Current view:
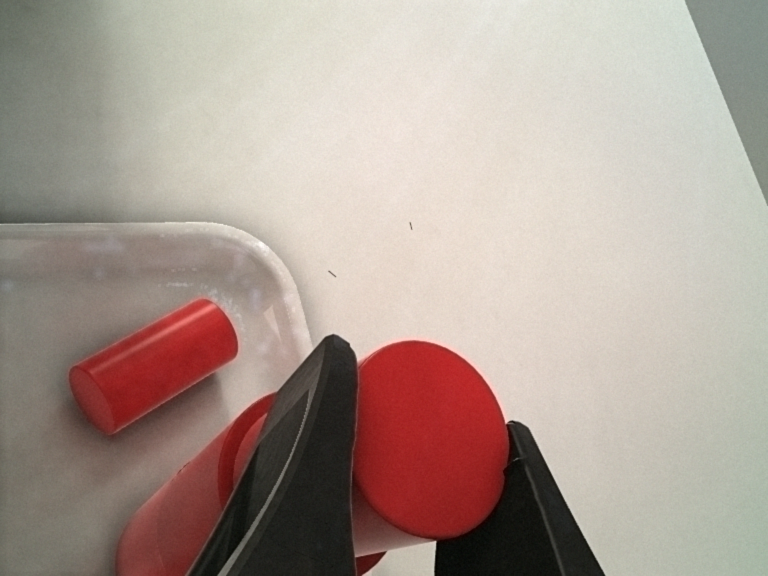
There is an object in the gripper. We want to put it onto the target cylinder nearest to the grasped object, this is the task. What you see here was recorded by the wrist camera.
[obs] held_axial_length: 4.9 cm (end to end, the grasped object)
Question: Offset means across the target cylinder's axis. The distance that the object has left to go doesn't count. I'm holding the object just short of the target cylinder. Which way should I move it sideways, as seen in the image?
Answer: Right.

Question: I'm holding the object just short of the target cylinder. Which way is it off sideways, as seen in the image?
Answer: Left.

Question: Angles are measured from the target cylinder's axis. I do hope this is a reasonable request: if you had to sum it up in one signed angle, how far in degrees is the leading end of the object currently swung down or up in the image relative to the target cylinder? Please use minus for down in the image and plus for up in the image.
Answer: +5°

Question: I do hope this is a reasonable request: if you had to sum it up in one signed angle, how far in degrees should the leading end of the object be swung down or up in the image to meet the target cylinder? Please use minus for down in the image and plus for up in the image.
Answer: -5°

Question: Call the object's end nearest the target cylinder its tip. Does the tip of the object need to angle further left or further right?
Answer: Further right

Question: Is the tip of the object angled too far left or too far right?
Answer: Too far left

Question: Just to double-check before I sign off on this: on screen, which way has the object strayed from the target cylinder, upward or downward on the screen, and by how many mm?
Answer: Downward, 1 mm
